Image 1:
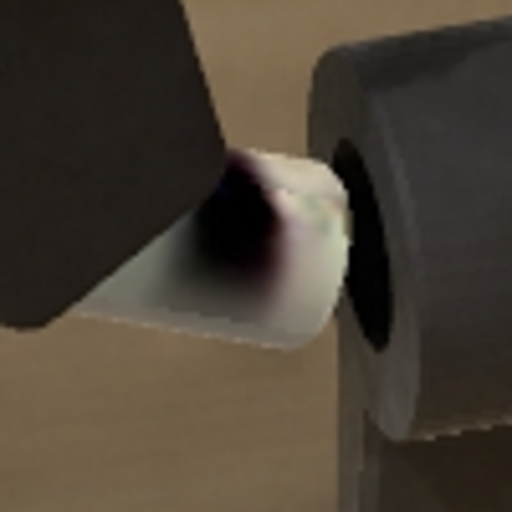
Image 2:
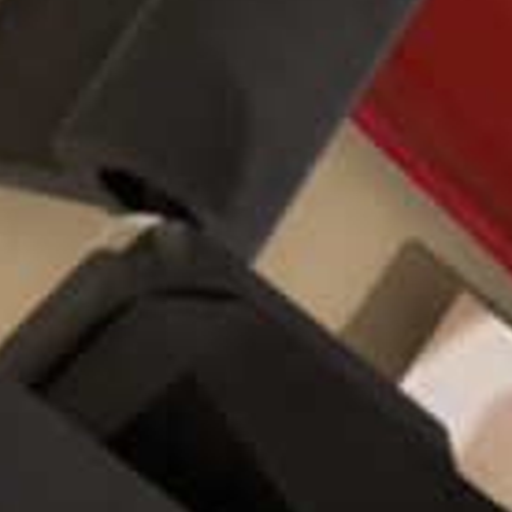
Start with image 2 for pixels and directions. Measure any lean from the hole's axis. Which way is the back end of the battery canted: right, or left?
It's canted right.

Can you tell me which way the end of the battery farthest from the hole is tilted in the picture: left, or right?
Right

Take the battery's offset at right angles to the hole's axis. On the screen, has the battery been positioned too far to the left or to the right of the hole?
It has been positioned too far to the right.

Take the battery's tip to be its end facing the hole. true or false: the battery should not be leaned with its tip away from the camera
true

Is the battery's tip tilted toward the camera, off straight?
No.
